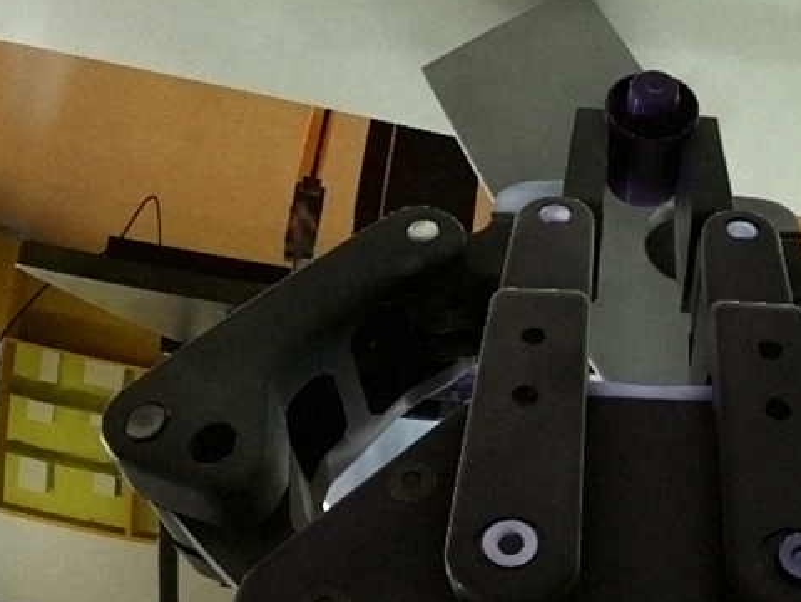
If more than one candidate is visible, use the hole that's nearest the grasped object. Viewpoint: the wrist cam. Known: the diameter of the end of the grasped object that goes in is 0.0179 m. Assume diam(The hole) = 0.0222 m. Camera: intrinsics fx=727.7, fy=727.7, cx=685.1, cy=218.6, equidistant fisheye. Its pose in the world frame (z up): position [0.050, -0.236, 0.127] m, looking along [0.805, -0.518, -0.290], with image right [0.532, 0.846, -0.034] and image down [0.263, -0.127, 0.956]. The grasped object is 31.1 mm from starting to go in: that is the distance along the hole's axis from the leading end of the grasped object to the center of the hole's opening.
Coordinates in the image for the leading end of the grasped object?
(642, 177)
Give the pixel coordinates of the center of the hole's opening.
(687, 239)
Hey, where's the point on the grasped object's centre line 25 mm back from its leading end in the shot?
(653, 100)
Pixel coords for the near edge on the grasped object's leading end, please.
(635, 207)
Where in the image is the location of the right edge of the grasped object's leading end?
(679, 185)
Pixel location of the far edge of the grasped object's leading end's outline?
(649, 149)
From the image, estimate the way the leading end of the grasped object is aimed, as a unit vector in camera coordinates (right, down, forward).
[-0.13, 0.55, 0.83]
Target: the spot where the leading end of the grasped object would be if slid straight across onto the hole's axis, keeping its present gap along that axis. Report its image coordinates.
(699, 202)
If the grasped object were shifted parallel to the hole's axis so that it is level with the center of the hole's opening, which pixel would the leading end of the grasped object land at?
(639, 218)
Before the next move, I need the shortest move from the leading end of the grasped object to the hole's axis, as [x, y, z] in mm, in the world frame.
[7.7, 10.1, 4.9]
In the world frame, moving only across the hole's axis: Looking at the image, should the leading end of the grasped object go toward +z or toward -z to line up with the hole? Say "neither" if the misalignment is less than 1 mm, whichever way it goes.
+z
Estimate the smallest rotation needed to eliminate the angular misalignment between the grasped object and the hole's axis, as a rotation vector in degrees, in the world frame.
[10, 13, 2]
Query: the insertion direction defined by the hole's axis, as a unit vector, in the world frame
[0.80, -0.60, 0.00]
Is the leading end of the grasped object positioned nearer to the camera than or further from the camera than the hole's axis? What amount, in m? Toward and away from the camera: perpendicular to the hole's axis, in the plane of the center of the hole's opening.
Further, 0.0029 m
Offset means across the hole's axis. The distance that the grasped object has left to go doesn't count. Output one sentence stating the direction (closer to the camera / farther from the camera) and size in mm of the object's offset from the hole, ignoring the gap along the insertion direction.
The object is 2.9 mm farther from the camera.
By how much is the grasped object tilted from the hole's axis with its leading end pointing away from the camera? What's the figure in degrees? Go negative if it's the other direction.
-16.7
